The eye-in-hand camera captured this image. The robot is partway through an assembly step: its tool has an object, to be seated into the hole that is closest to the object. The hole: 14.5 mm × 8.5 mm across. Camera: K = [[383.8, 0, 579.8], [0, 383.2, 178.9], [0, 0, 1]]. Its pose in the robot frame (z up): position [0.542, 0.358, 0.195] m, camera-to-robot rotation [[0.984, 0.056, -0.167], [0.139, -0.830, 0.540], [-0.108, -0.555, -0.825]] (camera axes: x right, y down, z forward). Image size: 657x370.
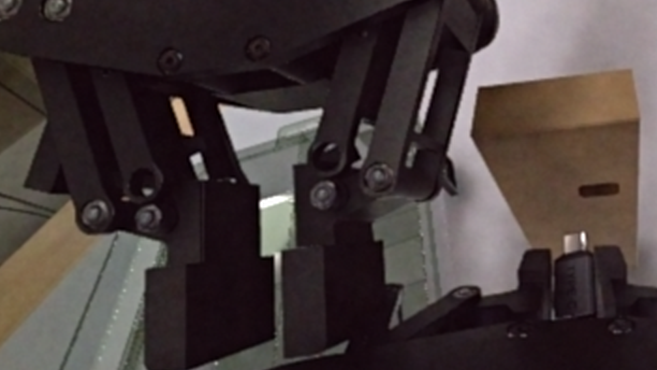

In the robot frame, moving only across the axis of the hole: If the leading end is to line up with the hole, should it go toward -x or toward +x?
+x
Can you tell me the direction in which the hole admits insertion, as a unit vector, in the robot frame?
[-0.18, 0.98, 0.00]
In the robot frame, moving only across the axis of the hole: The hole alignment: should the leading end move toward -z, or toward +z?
-z
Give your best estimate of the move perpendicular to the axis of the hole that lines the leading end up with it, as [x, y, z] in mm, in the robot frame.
[8.5, 1.6, -4.2]
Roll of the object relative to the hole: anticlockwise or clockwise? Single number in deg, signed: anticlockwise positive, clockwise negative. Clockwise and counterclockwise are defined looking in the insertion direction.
19
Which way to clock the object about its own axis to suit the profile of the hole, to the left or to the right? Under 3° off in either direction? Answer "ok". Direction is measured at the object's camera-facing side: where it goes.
right
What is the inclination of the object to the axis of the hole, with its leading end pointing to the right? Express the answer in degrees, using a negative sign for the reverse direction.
0
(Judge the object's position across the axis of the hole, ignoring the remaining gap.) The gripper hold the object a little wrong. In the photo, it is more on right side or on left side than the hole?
Left side
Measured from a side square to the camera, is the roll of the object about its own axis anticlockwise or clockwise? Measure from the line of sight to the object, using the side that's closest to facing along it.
anticlockwise
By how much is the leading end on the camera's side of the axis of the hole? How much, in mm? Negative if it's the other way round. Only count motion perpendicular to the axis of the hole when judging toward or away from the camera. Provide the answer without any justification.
4
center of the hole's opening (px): [599, 190]
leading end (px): [574, 234]
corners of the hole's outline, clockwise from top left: [577, 185], [619, 181], [620, 194], [579, 198]
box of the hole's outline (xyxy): [577, 181, 620, 198]
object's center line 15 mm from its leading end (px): [576, 280]
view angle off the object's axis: 64°
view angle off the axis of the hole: 58°
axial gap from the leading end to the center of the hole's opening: 18 mm
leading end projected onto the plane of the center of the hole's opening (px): [573, 186]
